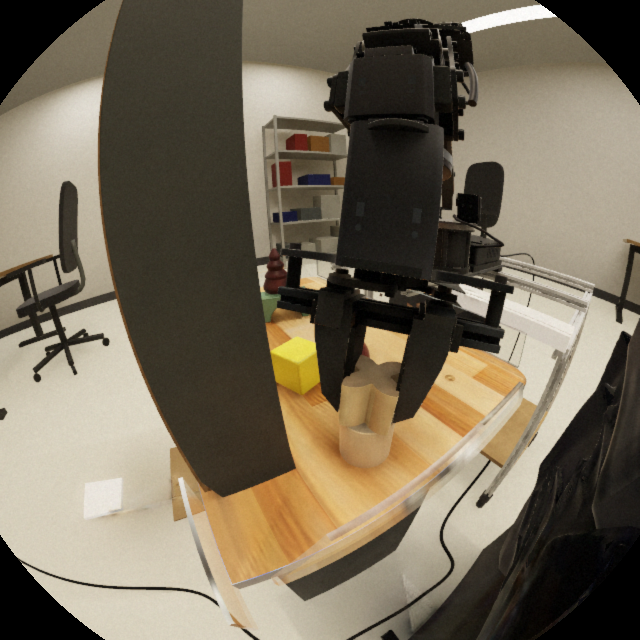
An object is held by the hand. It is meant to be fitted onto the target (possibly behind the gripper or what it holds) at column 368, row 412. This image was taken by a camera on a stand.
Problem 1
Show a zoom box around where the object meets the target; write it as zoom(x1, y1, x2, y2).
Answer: zoom(330, 370, 430, 470)
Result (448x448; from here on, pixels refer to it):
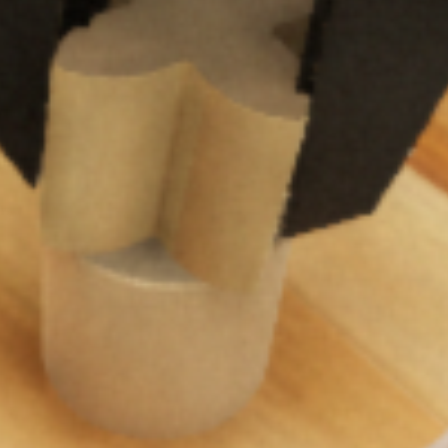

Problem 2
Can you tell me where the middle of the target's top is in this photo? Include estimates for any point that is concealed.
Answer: (170, 191)

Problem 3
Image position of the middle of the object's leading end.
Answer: (168, 192)

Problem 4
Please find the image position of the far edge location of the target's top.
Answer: (176, 110)

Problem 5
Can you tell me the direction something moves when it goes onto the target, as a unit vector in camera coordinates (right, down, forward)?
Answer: [0.05, 0.91, 0.41]

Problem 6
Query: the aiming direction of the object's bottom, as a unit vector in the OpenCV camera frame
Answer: [-0.02, 0.89, 0.46]

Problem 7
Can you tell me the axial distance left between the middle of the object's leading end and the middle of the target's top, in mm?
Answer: 2

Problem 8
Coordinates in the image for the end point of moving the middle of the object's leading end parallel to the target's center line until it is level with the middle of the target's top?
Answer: (167, 203)

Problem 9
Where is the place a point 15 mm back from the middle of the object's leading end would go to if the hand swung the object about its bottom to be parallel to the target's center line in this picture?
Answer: (176, 88)

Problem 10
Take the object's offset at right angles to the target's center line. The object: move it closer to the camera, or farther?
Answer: Farther

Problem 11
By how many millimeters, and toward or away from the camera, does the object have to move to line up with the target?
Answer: 2 mm away from the camera.

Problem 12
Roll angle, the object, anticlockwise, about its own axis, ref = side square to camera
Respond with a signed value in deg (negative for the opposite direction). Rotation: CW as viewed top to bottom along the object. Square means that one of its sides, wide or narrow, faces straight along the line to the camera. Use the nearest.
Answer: -4

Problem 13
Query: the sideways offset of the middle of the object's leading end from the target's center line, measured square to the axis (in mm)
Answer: 2
